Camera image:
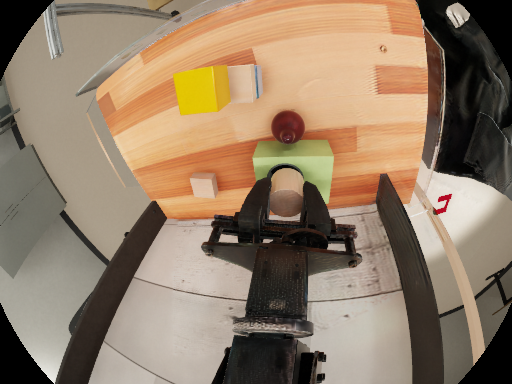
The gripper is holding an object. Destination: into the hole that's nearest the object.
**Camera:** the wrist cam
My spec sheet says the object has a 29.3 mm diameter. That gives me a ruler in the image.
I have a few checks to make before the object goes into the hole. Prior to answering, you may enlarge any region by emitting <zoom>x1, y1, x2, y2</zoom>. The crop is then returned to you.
<zoom>240, 130, 340, 230</zoom>
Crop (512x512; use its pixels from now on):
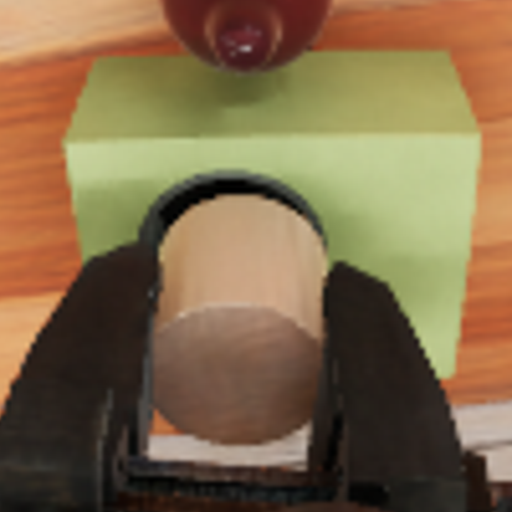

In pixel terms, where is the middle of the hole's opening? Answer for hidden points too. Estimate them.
(232, 252)

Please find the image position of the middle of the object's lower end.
(242, 265)

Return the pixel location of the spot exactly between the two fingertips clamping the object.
(238, 313)

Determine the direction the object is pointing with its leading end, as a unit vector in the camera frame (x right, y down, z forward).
[0.16, -0.62, 0.77]

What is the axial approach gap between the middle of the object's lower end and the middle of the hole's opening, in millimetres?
6.5 mm

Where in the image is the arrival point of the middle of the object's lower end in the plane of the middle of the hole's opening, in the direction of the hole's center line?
(243, 244)

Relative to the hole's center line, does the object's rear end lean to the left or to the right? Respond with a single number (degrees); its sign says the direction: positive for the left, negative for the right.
0.1

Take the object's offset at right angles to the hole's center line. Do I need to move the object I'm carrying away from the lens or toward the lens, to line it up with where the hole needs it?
I need to move it away from the lens.

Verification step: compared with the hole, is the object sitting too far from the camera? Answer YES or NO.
NO
